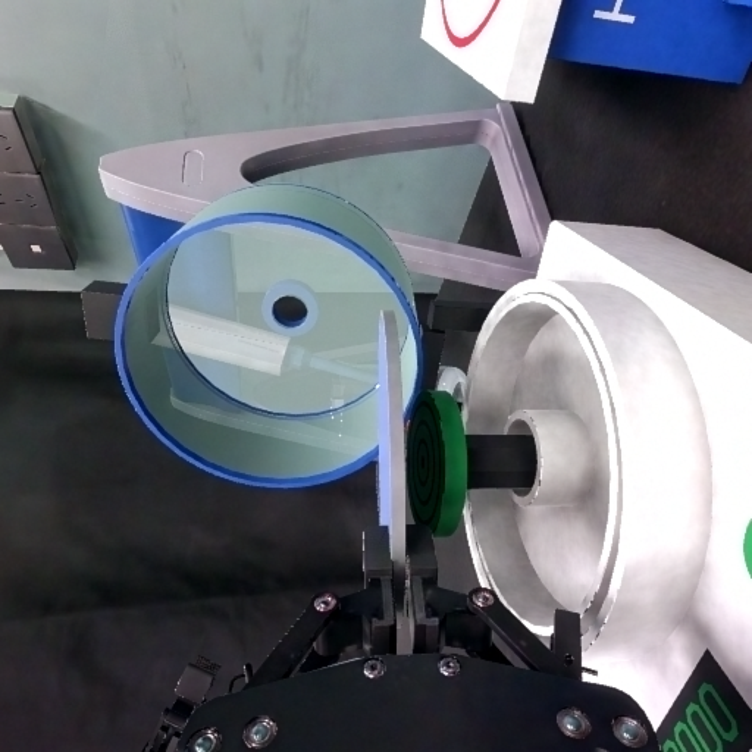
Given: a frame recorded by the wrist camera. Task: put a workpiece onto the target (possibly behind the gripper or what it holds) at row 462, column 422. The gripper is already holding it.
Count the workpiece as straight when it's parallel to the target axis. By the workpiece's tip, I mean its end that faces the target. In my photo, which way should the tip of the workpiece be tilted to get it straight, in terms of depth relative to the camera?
Away from the camera
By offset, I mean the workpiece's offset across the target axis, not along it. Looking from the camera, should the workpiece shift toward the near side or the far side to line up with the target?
Far side
